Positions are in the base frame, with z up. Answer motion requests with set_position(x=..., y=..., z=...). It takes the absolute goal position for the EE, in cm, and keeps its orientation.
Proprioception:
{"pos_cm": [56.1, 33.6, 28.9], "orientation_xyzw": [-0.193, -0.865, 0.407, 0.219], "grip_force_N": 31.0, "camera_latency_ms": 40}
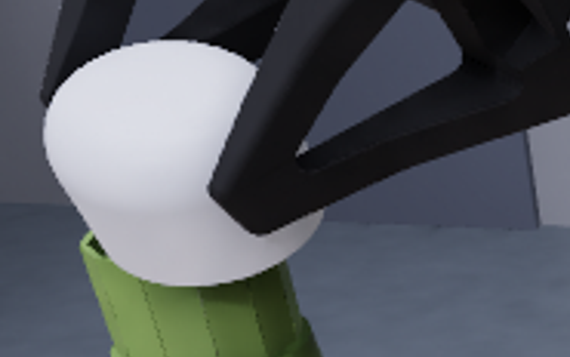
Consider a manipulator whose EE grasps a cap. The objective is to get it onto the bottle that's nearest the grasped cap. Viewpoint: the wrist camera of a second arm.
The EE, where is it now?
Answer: [56.1, 33.6, 28.9]
